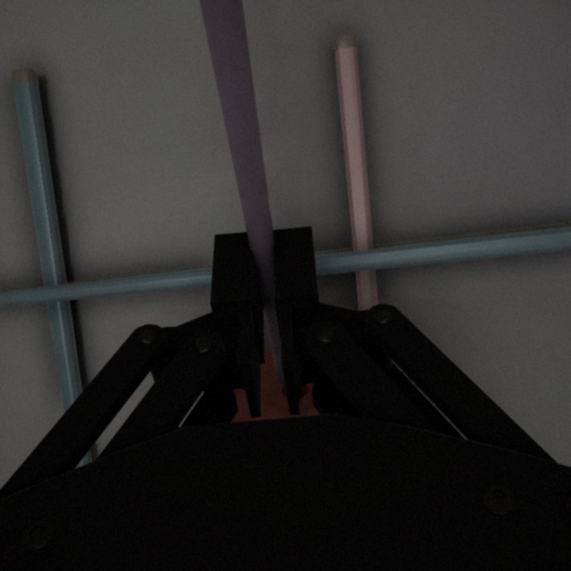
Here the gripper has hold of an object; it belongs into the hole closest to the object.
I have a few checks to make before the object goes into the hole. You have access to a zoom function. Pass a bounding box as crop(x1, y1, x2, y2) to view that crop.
crop(230, 300, 360, 430)
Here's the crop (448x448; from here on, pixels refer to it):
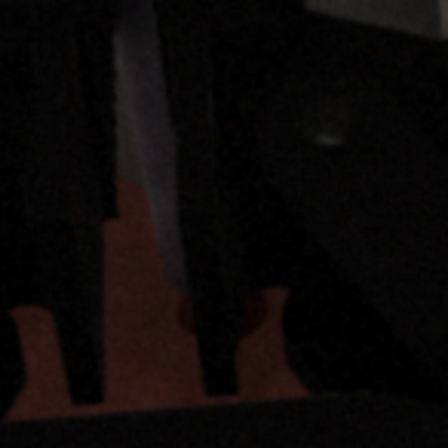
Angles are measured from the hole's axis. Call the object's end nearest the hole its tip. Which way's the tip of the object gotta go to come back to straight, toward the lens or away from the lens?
Toward
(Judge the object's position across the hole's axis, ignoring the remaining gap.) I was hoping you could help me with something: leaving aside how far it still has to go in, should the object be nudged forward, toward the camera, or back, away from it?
forward
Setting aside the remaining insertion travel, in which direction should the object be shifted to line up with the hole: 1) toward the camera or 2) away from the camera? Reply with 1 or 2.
1
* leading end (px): [189, 279]
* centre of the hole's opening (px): [222, 308]
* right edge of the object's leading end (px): [214, 275]
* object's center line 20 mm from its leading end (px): [162, 118]
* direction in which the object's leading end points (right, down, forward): [0.09, 0.64, 0.76]
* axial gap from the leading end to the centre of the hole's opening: 2 mm
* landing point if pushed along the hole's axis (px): [191, 293]
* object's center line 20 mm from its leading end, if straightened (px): [157, 71]
